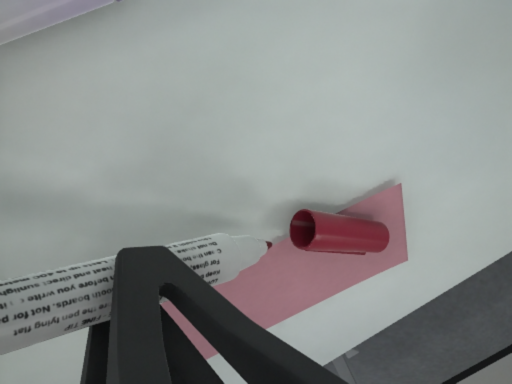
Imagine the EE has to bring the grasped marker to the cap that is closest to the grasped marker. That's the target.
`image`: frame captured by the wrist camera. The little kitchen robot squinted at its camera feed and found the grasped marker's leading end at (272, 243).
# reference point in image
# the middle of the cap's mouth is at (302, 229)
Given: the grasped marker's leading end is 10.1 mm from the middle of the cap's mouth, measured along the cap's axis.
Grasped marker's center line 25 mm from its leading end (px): (224, 256)

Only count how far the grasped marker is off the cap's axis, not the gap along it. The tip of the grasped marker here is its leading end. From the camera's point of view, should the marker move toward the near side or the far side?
Toward the near side.

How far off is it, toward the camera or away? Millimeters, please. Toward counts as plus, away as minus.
-4.9 mm

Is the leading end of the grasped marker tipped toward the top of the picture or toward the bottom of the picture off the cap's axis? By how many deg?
13° up
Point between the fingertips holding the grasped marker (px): (128, 267)
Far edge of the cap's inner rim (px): (290, 228)
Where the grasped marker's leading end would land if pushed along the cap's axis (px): (292, 245)
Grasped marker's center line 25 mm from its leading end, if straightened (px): (216, 239)

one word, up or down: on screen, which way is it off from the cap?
down

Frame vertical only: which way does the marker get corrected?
Toward the top

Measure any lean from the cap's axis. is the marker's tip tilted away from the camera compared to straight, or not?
yes

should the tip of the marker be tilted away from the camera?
no
